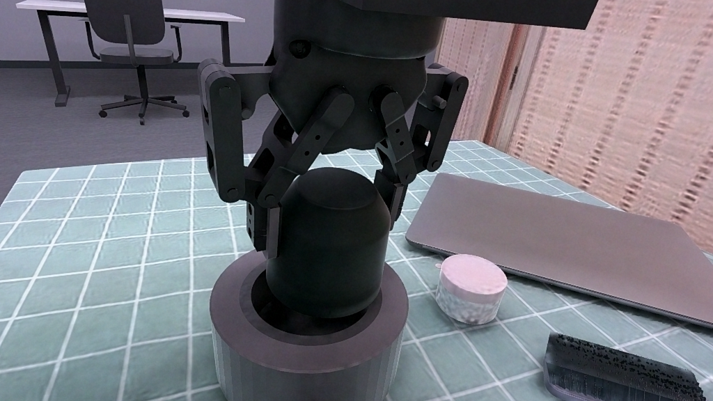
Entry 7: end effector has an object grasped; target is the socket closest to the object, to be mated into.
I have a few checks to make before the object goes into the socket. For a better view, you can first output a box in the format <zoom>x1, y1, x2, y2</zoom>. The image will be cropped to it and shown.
<zoom>200, 121, 480, 401</zoom>
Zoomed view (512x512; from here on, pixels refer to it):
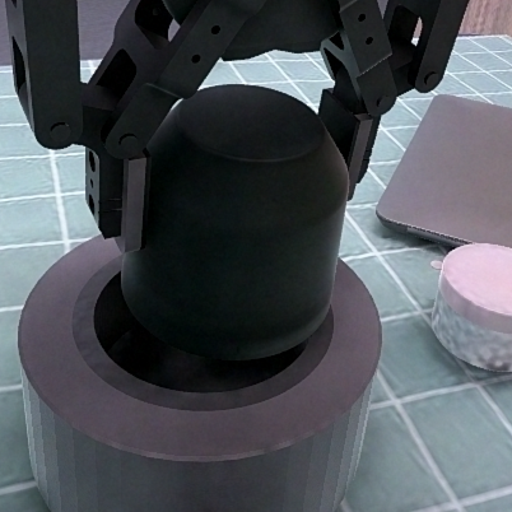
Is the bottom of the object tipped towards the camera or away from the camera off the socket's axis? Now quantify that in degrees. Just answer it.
Away, 6°
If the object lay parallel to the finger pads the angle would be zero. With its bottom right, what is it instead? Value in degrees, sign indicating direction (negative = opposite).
0
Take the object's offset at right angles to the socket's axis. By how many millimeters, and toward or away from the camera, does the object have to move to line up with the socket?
10.0 mm toward the camera.
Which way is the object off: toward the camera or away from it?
Away from the camera, 10.0 mm.
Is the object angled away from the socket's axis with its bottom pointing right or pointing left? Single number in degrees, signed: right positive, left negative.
-3
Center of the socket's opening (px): (206, 309)
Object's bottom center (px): (228, 276)
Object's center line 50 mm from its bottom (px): (244, 163)
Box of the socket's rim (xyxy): [94, 245, 313, 392]
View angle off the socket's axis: 50°
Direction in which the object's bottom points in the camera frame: [-0.15, 0.83, 0.53]
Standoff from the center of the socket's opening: 7.1 mm
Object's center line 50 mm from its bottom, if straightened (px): (236, 155)
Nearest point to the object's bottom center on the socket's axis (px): (206, 293)
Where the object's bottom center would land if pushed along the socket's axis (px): (227, 291)
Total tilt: 6°
